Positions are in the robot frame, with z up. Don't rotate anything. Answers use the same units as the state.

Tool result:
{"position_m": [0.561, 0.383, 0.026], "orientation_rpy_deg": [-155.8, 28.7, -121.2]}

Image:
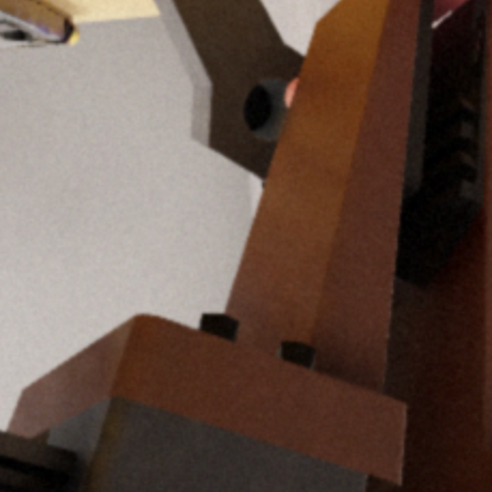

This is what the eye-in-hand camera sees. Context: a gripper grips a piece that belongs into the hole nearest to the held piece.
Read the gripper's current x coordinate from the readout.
0.561 m
